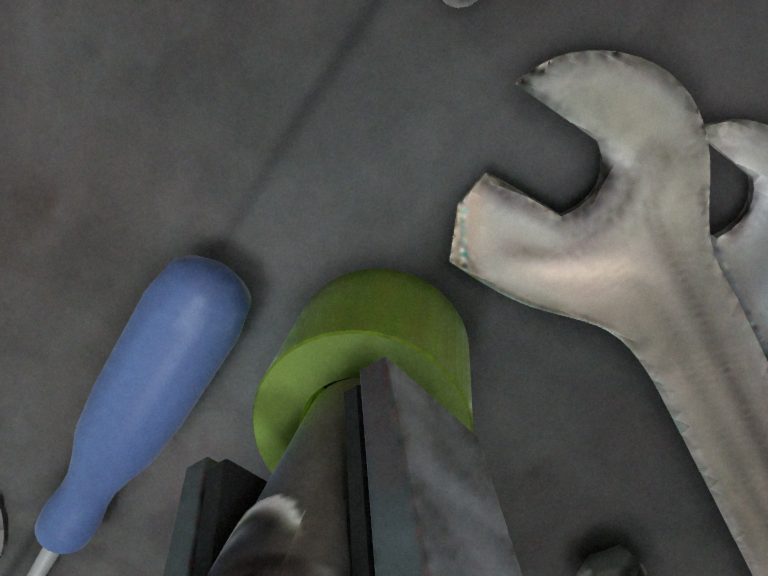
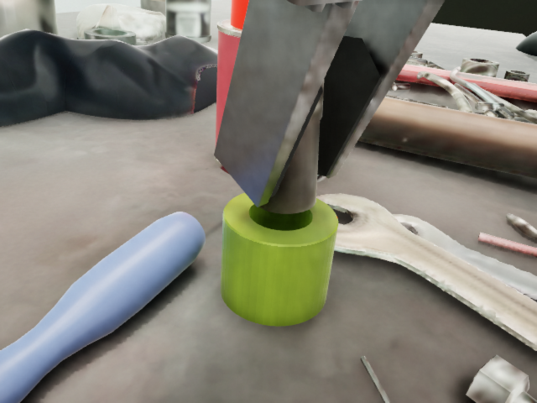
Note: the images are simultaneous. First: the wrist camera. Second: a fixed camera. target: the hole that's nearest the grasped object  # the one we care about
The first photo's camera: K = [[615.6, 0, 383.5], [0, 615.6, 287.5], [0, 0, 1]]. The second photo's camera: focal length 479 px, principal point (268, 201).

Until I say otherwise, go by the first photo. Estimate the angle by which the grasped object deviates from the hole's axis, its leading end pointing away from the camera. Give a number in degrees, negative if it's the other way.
1
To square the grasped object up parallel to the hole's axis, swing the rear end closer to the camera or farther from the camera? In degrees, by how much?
farther, 1 degree
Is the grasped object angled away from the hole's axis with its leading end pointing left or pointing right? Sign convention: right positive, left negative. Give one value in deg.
5
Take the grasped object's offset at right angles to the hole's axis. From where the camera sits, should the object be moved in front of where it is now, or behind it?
behind
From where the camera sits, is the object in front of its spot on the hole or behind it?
in front
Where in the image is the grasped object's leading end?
(366, 433)
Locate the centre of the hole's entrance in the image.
(360, 433)
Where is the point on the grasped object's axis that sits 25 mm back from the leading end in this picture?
(326, 540)
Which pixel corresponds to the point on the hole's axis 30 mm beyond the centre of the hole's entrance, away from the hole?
(326, 568)
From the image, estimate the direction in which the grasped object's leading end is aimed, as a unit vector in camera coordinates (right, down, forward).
[0.18, -0.32, 0.93]
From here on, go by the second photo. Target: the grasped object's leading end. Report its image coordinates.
(285, 199)
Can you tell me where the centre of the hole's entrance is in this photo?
(280, 213)
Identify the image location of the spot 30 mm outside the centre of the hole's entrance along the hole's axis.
(289, 128)
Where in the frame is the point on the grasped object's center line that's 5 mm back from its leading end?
(285, 186)
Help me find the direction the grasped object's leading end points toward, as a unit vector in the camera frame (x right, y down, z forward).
[0.00, 0.90, 0.44]
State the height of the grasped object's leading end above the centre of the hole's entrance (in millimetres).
3.9 mm
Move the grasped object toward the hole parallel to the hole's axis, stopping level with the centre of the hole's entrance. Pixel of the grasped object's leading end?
(284, 209)
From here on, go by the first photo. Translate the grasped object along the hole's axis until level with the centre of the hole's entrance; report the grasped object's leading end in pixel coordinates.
(369, 420)
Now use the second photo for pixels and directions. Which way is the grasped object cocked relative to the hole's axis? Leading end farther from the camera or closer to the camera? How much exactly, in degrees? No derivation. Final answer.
closer, 1 degree
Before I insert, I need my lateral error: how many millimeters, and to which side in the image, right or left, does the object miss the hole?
1.1 mm, right
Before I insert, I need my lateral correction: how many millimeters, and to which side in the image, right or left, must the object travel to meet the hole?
1.1 mm, left
